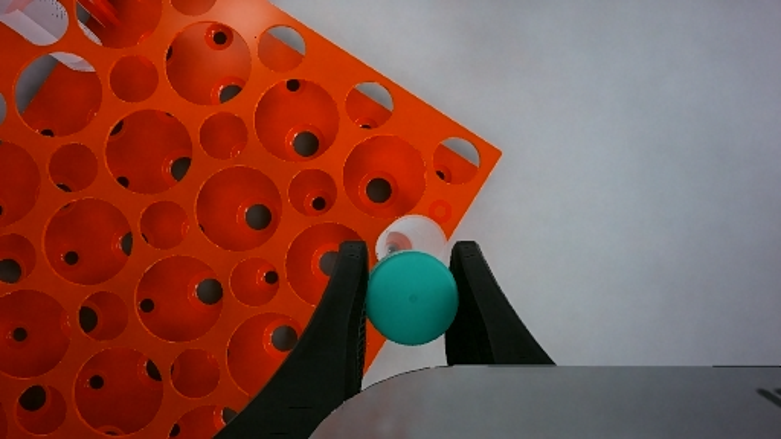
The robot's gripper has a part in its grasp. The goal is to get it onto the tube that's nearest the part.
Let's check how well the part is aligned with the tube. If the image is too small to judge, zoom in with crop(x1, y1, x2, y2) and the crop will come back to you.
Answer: crop(290, 190, 530, 430)
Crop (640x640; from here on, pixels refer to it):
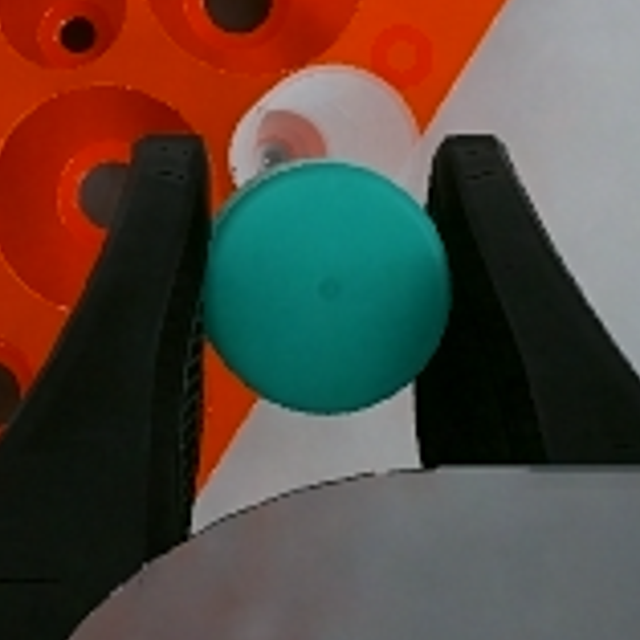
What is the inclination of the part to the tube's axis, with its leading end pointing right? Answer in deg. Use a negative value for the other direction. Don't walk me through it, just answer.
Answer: 1.1
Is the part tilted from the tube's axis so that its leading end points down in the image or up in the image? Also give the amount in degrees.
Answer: down, 0.3°
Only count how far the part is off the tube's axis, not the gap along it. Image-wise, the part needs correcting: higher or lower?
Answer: Higher
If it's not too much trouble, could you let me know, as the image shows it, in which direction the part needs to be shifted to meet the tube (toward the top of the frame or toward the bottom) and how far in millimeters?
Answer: Toward the top of the frame, 11 mm
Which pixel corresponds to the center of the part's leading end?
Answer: (318, 282)
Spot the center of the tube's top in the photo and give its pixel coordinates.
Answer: (334, 152)
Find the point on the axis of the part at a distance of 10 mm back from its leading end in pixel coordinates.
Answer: (327, 288)
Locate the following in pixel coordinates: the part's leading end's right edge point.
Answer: (442, 281)
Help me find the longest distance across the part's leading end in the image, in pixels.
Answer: 249 px
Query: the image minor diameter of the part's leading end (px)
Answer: 245 px
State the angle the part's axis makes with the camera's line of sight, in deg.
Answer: 5.0°
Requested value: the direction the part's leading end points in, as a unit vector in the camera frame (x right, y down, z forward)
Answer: [-0.04, 0.06, 1.00]
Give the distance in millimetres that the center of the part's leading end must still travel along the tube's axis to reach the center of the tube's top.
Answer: Hard to tell from nearly end-on: roughly 8 to 26 mm. A look from the side would settle it.
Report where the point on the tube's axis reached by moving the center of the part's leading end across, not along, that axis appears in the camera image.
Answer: (352, 149)
